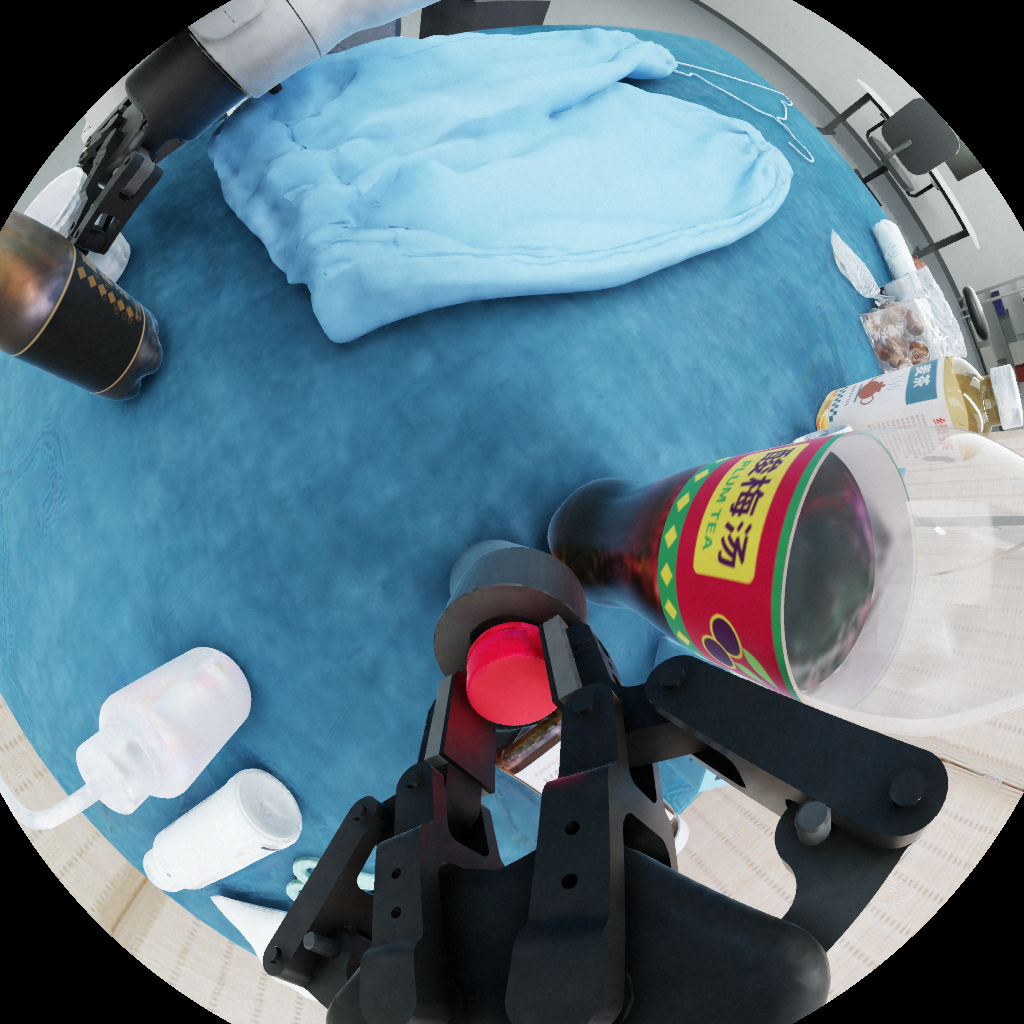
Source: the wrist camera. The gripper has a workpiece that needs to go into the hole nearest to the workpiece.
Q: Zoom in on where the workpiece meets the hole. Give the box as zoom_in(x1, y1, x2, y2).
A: zoom_in(430, 560, 630, 760)
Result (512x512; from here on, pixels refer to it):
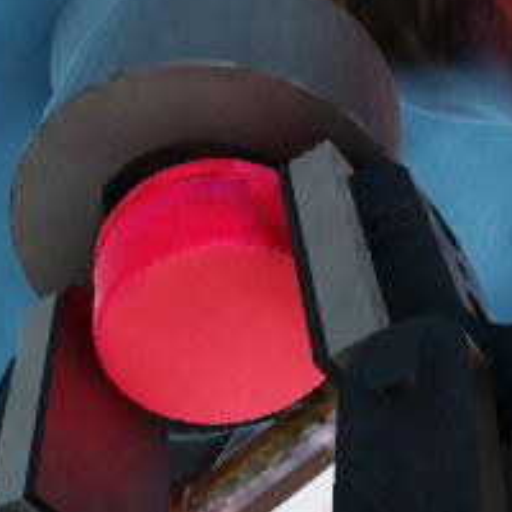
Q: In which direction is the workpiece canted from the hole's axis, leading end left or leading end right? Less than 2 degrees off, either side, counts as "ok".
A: left
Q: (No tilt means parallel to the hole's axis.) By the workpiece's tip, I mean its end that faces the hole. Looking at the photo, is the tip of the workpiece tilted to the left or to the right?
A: To the left.
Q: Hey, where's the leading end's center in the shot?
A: (216, 259)
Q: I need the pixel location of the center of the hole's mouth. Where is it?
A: (207, 245)
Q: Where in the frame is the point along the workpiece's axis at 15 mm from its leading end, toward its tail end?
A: (224, 334)
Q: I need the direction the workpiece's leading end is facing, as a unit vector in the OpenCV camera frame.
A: [-0.05, -0.27, 0.96]
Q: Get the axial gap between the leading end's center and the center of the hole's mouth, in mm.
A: 3.2 mm
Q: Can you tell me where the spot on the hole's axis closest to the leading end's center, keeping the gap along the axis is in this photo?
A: (205, 259)
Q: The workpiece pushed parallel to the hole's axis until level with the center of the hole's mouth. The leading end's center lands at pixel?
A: (219, 245)
